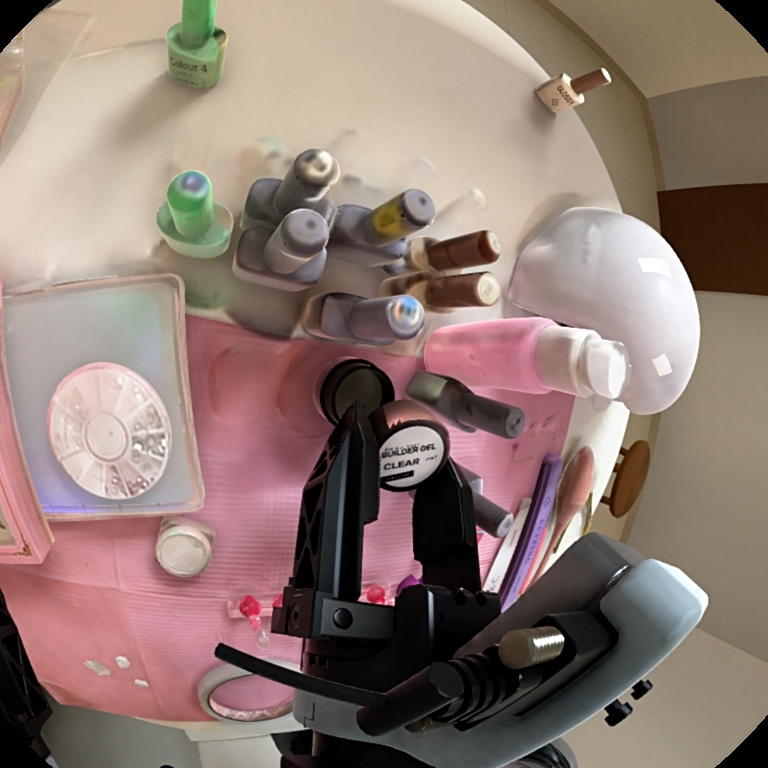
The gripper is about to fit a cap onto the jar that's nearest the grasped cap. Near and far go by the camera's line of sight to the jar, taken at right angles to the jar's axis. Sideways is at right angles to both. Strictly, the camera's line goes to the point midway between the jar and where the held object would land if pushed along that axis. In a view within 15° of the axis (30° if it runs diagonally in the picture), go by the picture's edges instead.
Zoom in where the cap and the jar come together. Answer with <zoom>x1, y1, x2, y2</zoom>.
<zoom>300, 300, 480, 480</zoom>
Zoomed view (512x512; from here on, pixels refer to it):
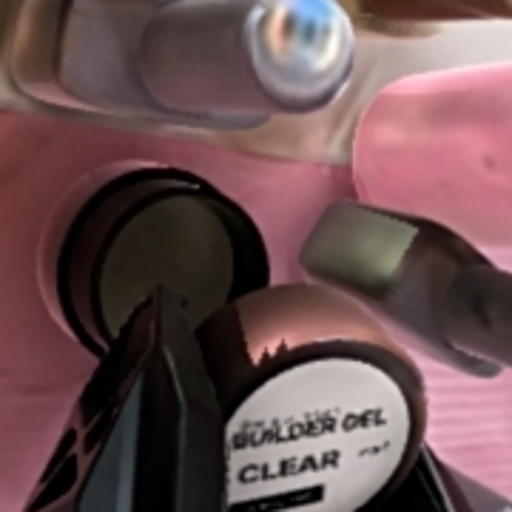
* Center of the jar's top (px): (184, 285)
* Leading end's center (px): (277, 392)
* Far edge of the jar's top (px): (258, 328)
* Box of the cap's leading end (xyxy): [158, 282, 388, 490]
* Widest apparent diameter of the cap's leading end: 243 px
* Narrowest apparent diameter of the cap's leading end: 192 px
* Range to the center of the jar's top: 16.4 cm
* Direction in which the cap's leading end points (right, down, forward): [-0.30, -0.40, 0.87]
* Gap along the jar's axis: 23 mm
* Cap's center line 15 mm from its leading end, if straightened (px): (330, 424)

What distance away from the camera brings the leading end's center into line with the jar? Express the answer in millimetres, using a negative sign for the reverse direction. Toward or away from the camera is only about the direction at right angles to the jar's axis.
-11

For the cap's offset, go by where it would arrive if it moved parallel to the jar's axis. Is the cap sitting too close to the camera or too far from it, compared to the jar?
Too far

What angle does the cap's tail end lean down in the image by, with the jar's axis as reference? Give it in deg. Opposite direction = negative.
16

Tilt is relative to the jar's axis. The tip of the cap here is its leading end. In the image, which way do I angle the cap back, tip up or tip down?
Tip down
